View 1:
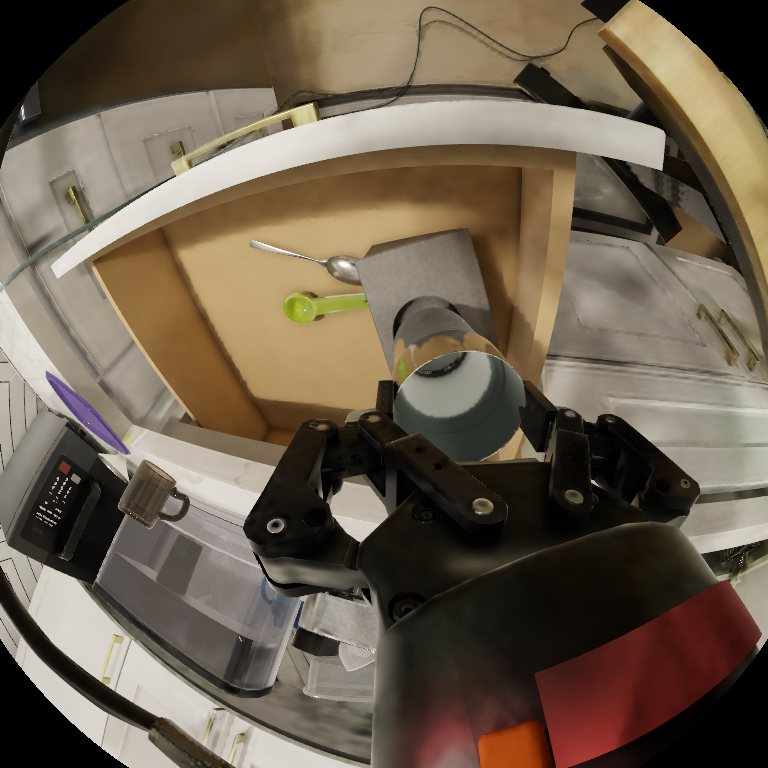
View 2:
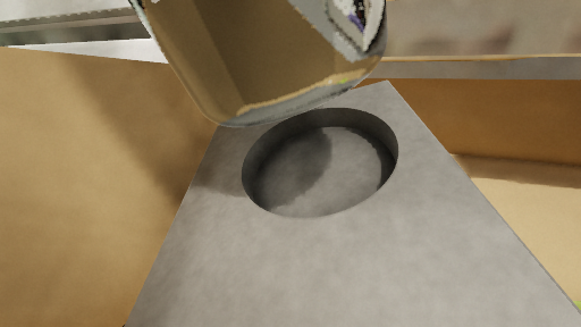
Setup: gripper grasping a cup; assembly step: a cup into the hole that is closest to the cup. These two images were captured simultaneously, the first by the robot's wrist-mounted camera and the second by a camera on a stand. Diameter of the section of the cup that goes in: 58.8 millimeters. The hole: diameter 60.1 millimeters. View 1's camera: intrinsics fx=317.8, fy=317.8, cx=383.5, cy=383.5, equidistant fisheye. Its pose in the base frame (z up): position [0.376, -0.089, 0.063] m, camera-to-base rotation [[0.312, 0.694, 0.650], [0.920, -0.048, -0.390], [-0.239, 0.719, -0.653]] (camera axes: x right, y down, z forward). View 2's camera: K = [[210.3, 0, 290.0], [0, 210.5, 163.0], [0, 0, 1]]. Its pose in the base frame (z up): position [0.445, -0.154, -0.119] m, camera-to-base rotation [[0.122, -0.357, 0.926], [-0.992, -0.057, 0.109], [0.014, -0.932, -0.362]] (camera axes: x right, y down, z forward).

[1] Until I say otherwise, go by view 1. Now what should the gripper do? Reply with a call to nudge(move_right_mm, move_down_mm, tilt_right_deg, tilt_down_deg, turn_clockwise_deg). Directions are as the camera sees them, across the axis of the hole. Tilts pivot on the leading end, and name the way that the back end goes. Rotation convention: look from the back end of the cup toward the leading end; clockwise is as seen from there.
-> nudge(-2.0, -3.4, -6, -8, 0)
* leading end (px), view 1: (432, 342)
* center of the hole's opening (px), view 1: (428, 332)
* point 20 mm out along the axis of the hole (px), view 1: (429, 337)
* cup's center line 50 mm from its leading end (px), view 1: (444, 372)
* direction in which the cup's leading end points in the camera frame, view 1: [-0.01, -0.47, 0.88]
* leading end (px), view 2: (293, 91)
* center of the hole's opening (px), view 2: (312, 150)
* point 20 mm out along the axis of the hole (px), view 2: (299, 105)
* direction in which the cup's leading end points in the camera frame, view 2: [0.34, 0.78, 0.52]
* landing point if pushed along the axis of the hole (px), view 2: (309, 144)
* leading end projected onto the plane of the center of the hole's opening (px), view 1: (431, 336)
